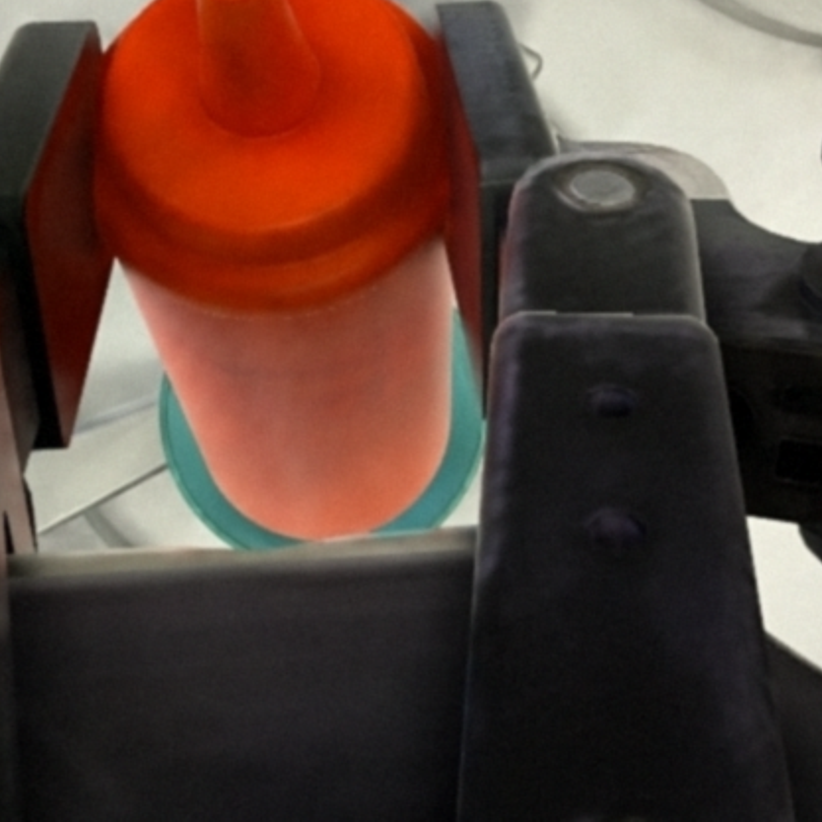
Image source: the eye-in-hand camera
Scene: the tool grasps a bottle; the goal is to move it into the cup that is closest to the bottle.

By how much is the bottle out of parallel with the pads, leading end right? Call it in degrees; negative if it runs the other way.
2

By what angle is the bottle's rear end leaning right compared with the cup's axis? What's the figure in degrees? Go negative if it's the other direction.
-4

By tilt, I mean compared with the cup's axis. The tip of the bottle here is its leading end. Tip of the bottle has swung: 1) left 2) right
2

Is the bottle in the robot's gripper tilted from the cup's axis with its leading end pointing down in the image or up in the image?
down
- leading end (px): x=325, y=418
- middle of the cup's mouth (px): x=326, y=409
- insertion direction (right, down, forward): [-0.09, -0.01, 1.00]
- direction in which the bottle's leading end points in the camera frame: [-0.01, 0.44, 0.90]
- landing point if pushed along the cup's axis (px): x=324, y=406
